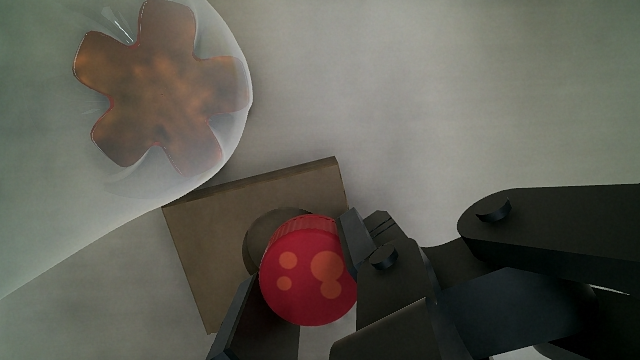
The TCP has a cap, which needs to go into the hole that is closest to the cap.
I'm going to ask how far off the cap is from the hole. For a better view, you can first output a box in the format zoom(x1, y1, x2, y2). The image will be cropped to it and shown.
zoom(180, 140, 400, 360)
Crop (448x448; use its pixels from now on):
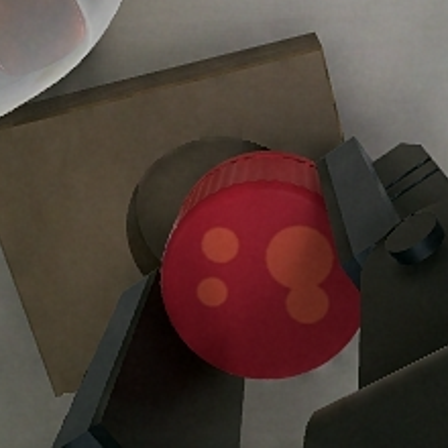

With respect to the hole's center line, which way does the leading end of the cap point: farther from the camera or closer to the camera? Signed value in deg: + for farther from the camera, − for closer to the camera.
3

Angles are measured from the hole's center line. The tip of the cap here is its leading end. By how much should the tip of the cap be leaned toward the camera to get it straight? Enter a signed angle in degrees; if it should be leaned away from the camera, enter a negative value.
3°

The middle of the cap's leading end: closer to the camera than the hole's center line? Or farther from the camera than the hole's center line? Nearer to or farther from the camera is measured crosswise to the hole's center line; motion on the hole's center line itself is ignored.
Closer

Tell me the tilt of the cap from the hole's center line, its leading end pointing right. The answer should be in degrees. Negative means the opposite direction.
3
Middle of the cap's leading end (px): (269, 241)
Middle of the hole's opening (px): (222, 228)
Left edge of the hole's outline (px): (126, 222)
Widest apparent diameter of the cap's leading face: 188 px
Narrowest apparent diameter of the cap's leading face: 177 px
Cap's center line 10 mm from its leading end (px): (266, 268)
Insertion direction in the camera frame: [-0.03, -0.21, 0.98]
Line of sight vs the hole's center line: 24 degrees
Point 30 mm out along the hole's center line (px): (207, 327)
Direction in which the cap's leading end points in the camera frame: [0.03, -0.16, 0.99]
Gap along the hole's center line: 9.6 mm
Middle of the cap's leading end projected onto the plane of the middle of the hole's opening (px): (269, 216)
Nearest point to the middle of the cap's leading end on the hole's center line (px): (218, 254)
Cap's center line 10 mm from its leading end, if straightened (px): (270, 272)
